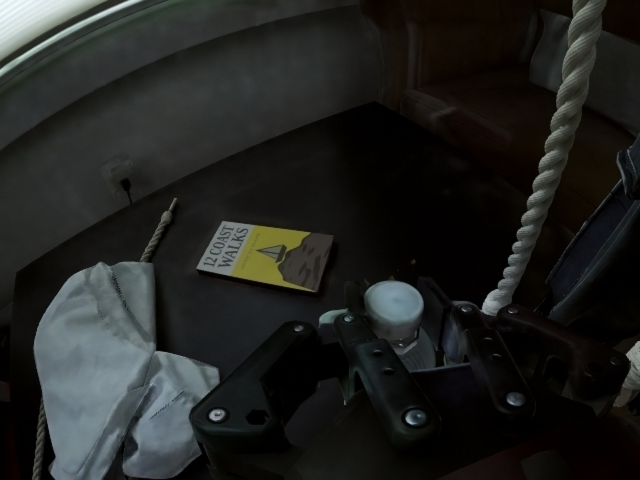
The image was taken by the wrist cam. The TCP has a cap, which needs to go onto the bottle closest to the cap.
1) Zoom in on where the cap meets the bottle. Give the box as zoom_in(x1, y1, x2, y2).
zoom_in(350, 260, 450, 360)
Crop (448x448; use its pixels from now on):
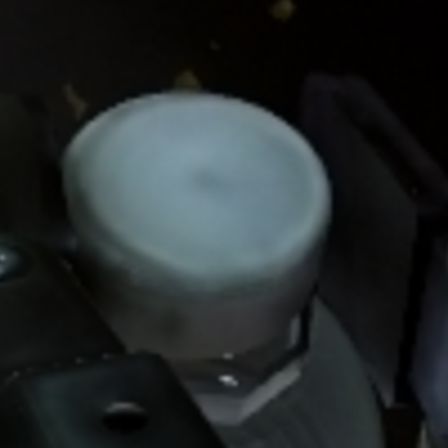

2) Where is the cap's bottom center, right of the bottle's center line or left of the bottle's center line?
Left

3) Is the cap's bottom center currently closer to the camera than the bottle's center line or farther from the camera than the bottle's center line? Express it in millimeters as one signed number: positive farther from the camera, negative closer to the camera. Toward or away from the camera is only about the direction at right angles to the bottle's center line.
3.1

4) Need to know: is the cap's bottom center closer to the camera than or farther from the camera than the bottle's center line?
Farther

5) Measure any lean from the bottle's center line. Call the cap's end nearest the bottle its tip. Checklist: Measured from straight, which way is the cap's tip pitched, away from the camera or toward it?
The tip is pitched 13° toward the camera.

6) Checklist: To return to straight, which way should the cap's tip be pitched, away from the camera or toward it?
The tip should be pitched 13° away from the camera.
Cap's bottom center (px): [184, 254]
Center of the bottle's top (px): [212, 300]
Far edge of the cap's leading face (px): [204, 160]
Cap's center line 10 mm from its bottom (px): [193, 193]
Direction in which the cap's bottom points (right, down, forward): [0.05, 0.80, 0.60]
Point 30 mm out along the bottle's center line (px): [242, 160]
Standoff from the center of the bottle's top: 3.6 mm
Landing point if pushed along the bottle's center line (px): [181, 269]
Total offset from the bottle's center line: 5.1 mm
